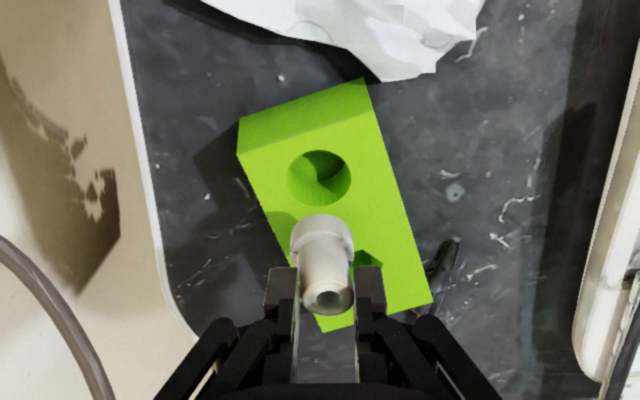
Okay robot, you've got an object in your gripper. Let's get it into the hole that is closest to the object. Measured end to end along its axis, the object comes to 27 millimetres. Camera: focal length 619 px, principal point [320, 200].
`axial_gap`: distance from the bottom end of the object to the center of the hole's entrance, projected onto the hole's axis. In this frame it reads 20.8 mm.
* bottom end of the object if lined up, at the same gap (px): [322, 214]

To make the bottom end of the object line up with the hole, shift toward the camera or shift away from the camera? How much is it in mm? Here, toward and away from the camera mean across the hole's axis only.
toward, 9 mm

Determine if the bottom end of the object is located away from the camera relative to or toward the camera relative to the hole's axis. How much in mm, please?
away, 9 mm

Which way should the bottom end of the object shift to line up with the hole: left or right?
right

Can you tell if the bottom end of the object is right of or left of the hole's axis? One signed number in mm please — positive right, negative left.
-1
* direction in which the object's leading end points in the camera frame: [0.01, -0.58, 0.81]
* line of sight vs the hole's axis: 33.0°
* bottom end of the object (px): [321, 238]
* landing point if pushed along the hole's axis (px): [317, 201]

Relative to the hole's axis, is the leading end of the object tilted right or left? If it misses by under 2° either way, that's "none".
right
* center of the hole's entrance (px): [318, 179]
